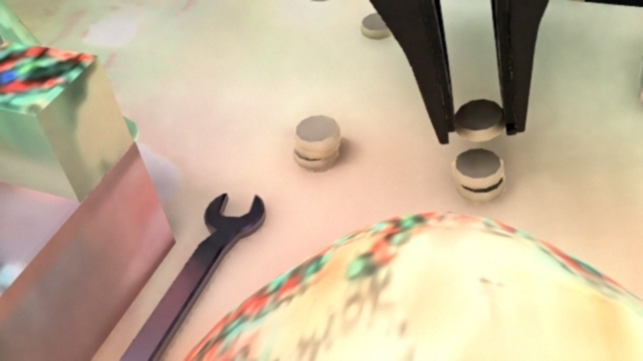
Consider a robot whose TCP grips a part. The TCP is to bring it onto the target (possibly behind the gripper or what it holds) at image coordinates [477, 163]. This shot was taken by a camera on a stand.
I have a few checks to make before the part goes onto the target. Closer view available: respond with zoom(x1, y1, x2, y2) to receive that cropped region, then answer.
zoom(420, 80, 530, 190)
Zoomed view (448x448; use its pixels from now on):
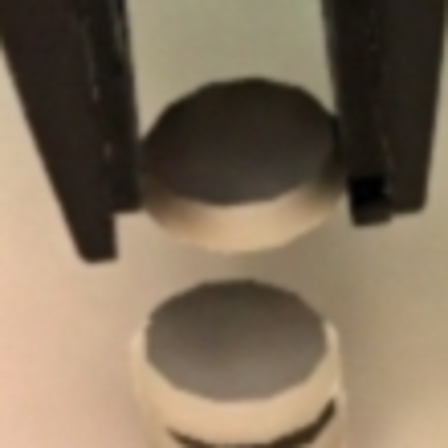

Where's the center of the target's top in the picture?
(235, 340)

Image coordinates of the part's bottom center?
(244, 184)

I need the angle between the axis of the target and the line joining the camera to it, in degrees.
47.4

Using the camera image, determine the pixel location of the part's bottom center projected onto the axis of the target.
(236, 217)

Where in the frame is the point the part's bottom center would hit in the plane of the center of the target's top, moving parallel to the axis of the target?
(242, 306)

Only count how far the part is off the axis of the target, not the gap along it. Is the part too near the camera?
No

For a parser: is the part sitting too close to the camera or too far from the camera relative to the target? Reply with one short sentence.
It is too far from the camera.

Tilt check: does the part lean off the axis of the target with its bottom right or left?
right

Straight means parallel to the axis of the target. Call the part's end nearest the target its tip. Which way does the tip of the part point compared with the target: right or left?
Right

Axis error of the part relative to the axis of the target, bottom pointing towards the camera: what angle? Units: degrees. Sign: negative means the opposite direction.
-3.6

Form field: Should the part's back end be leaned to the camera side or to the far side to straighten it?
The back end should be leaned 3.6° to the far side.
